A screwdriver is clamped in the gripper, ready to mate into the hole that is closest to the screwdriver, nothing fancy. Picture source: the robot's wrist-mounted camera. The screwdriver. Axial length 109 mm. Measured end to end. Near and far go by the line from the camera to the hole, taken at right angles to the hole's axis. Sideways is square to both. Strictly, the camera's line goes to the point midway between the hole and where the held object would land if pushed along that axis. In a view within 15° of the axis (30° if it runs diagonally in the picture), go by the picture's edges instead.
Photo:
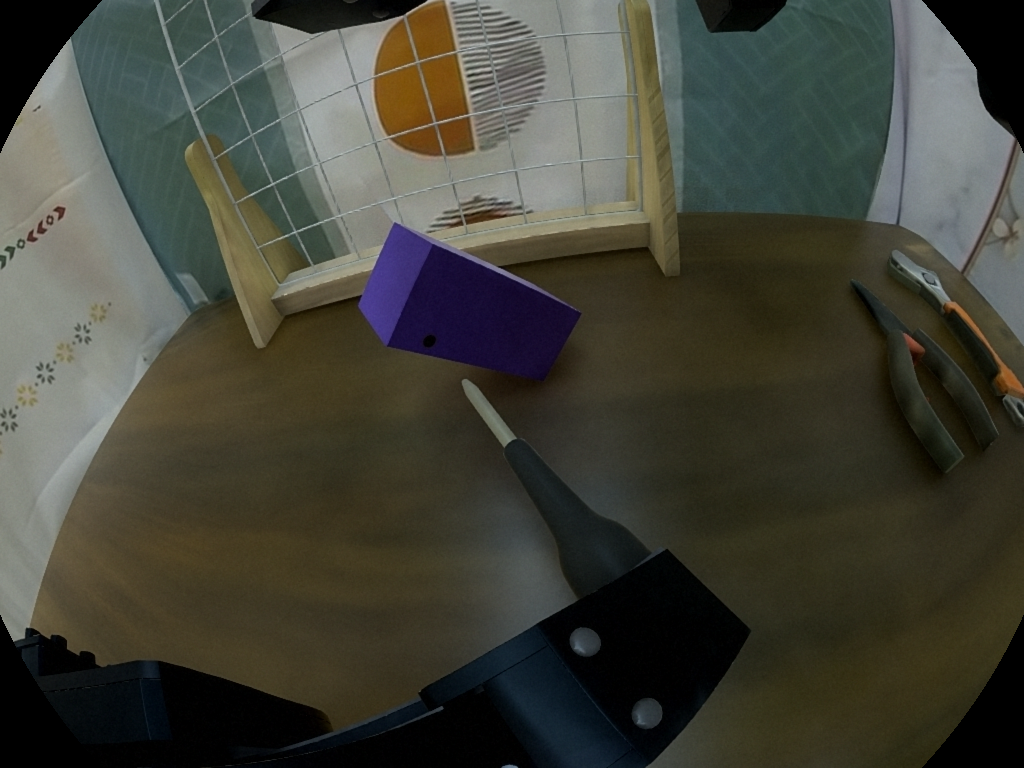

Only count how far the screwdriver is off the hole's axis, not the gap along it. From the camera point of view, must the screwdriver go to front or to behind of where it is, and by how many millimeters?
To front, 2.1 mm
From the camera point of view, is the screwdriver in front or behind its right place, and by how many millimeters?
Behind, 2.1 mm
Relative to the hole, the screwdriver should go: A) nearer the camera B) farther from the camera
A
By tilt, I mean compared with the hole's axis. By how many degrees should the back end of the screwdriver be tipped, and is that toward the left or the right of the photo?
4°, toward the right.
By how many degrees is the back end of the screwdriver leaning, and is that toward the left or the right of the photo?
4°, toward the left.
